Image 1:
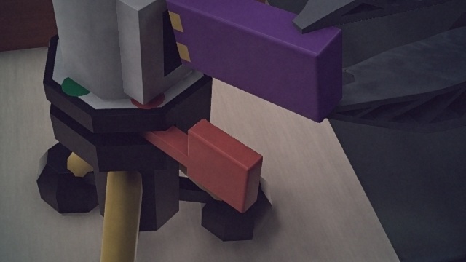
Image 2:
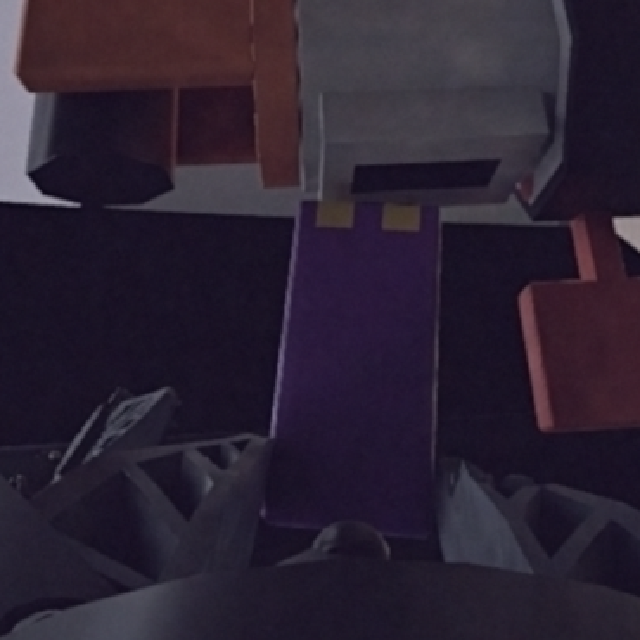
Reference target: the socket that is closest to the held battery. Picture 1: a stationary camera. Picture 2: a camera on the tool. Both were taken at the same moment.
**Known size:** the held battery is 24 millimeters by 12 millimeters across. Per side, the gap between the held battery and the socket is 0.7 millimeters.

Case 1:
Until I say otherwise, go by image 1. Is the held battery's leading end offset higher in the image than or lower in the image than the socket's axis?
Higher

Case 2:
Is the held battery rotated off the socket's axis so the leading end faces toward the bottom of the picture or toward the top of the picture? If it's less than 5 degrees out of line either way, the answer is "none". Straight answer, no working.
Down

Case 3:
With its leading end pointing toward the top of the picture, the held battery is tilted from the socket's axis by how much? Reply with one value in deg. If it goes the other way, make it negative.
-6

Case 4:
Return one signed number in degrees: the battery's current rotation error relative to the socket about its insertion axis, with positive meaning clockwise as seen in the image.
-8

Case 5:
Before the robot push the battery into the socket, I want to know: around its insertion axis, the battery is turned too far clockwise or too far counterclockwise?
Too far counterclockwise

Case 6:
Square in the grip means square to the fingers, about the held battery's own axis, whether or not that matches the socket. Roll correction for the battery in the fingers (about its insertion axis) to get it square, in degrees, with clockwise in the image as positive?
8°

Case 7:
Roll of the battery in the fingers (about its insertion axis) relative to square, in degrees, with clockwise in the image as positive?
-8°

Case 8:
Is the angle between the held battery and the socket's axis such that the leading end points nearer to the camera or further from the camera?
Further

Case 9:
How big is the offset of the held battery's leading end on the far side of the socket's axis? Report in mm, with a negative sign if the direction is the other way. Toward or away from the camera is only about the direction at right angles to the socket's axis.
-8.6

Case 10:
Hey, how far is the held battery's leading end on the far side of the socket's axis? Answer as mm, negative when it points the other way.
-8.6
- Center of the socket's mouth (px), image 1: (178, 37)
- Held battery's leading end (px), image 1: (185, 22)
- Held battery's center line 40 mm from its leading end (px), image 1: (301, 67)
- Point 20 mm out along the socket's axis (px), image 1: (228, 66)
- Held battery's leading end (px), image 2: (371, 212)
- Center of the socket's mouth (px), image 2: (424, 176)
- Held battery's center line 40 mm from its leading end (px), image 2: (352, 463)
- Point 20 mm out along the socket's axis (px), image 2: (437, 290)
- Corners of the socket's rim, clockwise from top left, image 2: (353, 164), (504, 158), (488, 187), (349, 194)
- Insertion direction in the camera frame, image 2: [-0.07, -0.89, 0.46]
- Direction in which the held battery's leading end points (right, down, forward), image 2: [0.08, -0.88, 0.47]
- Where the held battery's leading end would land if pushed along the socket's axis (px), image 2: (368, 184)
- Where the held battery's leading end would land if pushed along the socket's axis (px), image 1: (172, 15)

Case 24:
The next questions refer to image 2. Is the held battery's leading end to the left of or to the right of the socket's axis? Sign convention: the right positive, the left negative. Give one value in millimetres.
-9.8

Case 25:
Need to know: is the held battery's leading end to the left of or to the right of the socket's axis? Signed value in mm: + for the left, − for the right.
9.8
